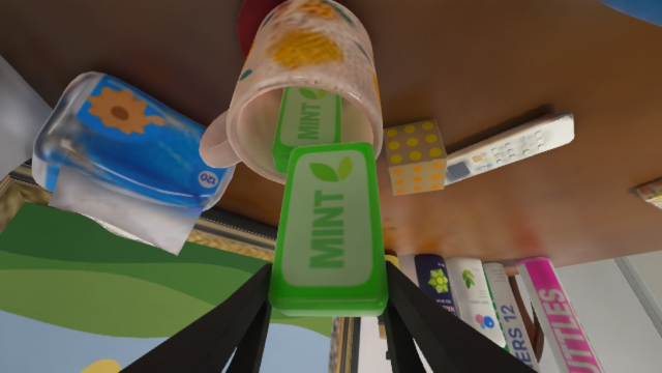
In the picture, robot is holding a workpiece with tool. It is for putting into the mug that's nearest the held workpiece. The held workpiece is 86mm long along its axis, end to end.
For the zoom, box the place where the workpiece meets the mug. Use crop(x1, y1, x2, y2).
crop(140, 0, 490, 350)
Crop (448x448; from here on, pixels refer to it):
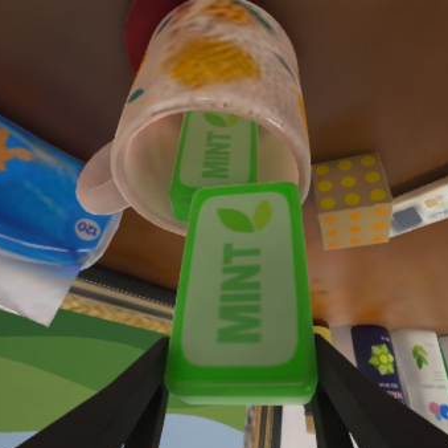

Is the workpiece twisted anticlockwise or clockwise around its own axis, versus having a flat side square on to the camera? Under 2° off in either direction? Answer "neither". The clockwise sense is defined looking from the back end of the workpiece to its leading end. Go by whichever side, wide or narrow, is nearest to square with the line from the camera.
Anticlockwise

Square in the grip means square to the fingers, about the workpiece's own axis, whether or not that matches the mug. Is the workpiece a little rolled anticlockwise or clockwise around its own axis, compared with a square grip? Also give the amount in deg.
9° anticlockwise

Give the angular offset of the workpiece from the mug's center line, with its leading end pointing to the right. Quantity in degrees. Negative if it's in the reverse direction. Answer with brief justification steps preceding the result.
Leading end at x=247, y=198
50 mm back along its center line: x=244, y=296
If it were straight, that would be at x=245, y=297
The difference has a component of 0.9 px to the left
At about 2.61 px/mm, that's 0.9 / 2.61 = 0.3 mm
Its back end leans asin(0.3 / 50) = 0° that way
=> 0
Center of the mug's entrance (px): x=212, y=189
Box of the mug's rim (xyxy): [121, 111, 300, 238]
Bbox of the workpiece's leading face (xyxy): [196, 177, 294, 215]
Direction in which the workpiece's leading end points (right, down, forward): [0.03, -0.82, 0.57]
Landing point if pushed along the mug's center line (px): x=247, y=189
